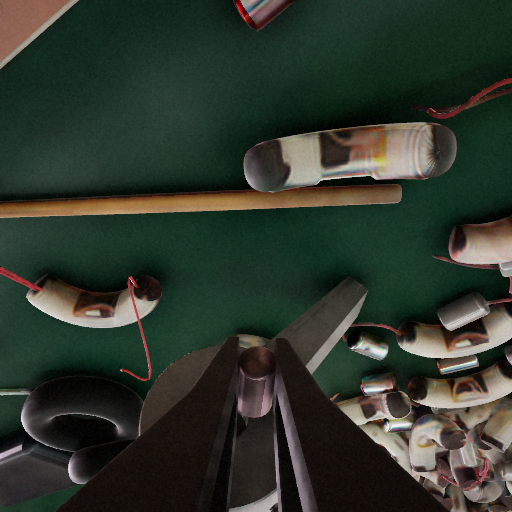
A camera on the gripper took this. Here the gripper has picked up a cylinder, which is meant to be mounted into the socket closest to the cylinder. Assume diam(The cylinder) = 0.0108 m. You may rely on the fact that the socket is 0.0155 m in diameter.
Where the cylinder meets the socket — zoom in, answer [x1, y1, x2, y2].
[180, 300, 380, 500]
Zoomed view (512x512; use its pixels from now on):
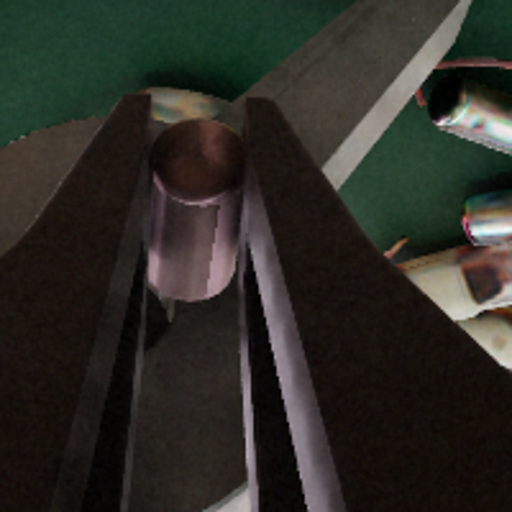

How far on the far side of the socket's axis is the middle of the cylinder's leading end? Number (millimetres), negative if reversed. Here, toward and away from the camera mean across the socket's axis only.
-0.5

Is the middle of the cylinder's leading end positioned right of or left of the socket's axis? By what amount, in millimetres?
Right, 8.6 mm

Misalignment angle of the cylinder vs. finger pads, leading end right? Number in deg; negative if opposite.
-3

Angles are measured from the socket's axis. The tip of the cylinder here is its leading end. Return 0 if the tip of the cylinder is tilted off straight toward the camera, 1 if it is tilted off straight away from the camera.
0

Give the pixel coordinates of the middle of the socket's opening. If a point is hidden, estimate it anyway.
(112,297)

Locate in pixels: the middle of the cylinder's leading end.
(187,261)

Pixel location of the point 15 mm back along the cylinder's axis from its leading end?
(198,176)

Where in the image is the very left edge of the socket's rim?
(49,291)

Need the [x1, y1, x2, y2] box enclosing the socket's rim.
[49, 238, 174, 361]

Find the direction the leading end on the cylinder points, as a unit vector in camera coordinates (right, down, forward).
[-0.08, 0.81, 0.58]

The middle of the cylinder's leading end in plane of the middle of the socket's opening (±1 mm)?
No

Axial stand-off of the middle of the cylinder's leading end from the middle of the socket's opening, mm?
12.7 mm

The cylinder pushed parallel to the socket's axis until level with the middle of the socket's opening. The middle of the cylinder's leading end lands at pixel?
(181,306)

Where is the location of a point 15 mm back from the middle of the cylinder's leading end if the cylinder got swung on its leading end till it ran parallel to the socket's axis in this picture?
(196,197)
